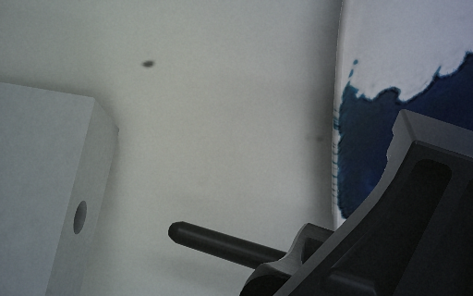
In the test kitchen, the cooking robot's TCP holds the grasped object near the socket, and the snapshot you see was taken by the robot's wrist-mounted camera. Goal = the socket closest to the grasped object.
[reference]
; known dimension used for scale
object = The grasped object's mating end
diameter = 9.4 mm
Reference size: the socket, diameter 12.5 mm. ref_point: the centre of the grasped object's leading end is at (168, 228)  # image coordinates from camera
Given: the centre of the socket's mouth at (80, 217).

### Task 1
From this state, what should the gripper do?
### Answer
Tilt the grasped object's tail end 7° up in the image and 5° toward the camera, pivoting on its leading end. Move the grasped object 1.6 mm down in the image. Then guide it straight in.
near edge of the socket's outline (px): (74, 216)
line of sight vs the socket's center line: 72°
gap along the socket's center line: 33.0 mm
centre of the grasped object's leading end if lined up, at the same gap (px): (168, 233)
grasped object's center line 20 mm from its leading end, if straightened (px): (222, 238)
